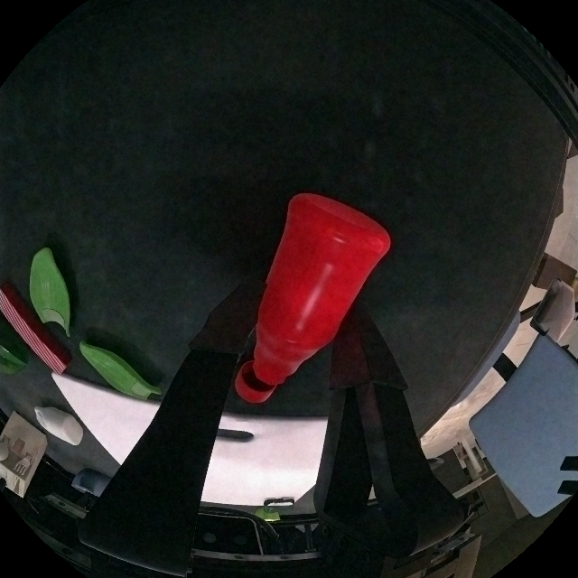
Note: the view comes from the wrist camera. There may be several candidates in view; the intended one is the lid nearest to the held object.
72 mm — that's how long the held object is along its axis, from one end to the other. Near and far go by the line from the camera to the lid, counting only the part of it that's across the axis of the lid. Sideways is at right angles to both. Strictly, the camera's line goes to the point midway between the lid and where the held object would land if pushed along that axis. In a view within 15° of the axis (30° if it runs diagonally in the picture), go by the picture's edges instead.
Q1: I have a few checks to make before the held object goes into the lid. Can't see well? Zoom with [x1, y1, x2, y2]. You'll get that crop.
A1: [180, 260, 350, 430]
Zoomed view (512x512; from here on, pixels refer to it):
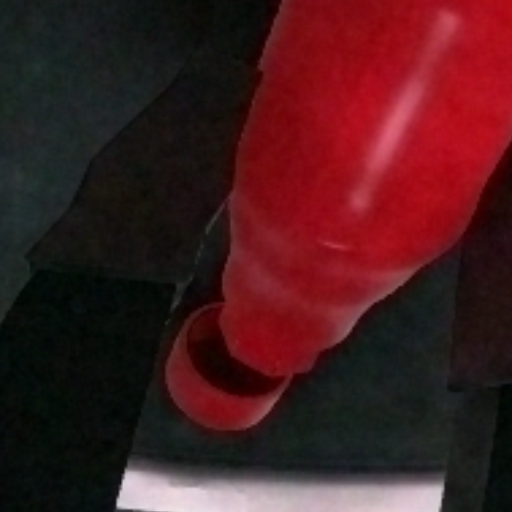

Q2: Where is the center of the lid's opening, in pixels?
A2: [238, 349]

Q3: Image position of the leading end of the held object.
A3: [271, 332]

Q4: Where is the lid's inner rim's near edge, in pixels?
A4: [216, 385]

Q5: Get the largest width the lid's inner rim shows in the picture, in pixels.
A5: 104

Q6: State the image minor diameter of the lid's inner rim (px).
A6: 81

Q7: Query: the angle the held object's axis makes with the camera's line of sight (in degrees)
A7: 39.2

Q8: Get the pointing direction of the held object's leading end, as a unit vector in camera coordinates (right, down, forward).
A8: [-0.33, 0.79, 0.52]

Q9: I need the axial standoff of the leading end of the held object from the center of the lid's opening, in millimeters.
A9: 18

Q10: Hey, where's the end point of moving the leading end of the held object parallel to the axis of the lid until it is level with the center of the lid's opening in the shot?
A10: [235, 389]

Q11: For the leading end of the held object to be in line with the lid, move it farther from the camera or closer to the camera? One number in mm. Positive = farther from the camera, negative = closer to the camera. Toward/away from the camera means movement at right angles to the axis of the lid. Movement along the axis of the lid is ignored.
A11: 7

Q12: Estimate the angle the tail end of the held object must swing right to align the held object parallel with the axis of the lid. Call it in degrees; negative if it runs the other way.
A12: 3.4

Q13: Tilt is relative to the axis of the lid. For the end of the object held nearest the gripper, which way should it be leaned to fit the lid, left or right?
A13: right
